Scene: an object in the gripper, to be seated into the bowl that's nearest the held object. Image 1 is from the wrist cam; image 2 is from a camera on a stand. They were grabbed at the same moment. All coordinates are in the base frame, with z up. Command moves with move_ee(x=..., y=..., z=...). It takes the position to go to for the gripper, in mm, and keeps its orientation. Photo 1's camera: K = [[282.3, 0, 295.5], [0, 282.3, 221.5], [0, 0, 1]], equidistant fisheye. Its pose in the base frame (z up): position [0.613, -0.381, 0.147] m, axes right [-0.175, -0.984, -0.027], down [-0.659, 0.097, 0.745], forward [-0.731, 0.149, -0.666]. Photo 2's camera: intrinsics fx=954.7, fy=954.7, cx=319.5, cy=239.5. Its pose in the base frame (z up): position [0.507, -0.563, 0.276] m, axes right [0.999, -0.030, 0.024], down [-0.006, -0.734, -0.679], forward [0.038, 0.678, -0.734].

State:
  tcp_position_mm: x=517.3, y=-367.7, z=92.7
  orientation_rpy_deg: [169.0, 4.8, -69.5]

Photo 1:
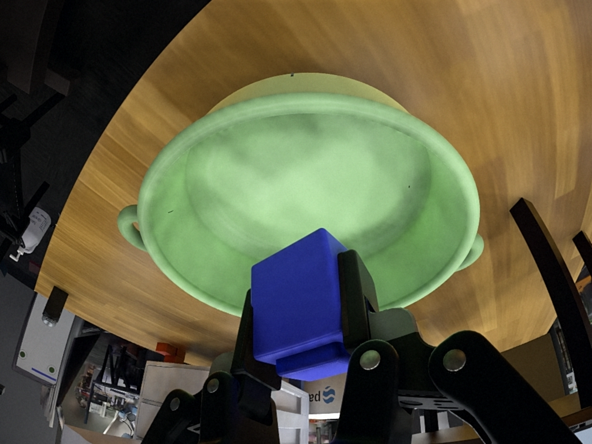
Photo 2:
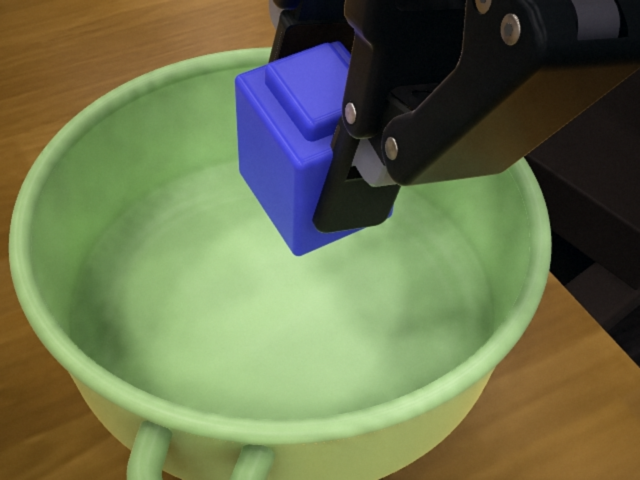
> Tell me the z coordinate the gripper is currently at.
92.7
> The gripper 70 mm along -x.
move_ee(x=447.3, y=-367.7, z=92.7)
